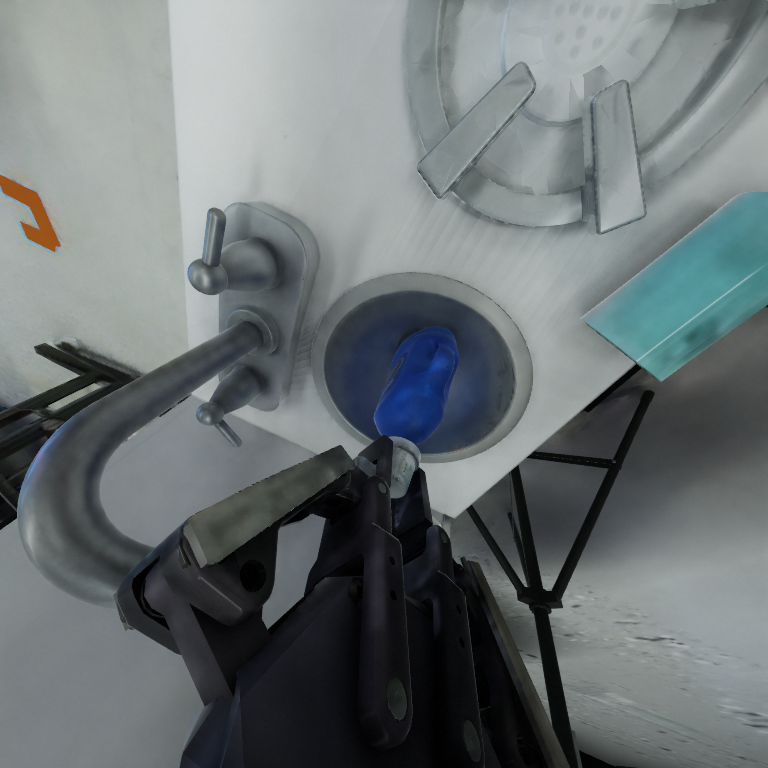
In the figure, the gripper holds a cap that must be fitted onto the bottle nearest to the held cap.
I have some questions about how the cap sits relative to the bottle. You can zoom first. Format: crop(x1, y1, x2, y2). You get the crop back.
crop(350, 380, 450, 480)
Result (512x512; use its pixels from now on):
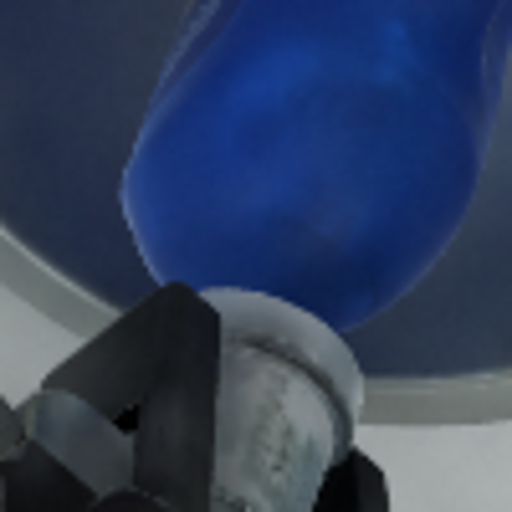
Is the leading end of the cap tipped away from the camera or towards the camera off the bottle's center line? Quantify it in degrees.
2 degrees towards
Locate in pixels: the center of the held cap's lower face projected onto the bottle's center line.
(262, 353)
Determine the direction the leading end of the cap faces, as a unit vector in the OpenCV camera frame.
[0.28, -0.55, 0.79]
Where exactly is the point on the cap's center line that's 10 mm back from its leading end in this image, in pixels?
(231, 437)
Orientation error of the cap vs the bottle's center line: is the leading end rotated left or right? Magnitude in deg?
2 degrees right
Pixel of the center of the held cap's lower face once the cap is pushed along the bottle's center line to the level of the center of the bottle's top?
(272, 293)
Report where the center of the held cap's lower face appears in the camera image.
(252, 368)
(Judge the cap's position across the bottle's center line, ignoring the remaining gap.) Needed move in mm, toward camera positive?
2.9 mm
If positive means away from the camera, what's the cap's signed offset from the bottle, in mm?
+2.9 mm
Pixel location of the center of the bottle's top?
(281, 278)
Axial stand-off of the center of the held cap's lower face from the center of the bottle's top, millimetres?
12.4 mm
